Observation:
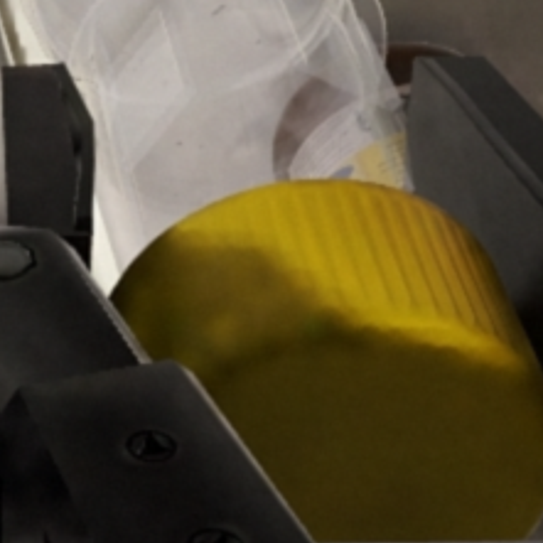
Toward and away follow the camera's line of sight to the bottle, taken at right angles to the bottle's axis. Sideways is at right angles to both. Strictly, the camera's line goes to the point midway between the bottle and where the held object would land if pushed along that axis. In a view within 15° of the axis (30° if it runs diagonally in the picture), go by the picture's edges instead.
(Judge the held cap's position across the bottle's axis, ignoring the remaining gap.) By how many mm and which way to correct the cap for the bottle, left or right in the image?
1.8 mm right

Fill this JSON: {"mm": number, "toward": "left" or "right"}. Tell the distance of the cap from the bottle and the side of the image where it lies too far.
{"mm": 1.8, "toward": "left"}

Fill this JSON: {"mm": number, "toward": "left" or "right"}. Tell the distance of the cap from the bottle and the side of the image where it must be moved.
{"mm": 1.8, "toward": "right"}

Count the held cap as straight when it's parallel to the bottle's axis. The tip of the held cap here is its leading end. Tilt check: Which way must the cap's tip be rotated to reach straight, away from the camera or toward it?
The tip must be rotated 4° toward the camera.

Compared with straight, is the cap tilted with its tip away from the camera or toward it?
It's tilted with its tip away from the camera.

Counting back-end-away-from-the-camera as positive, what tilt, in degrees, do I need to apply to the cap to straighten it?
4 degrees
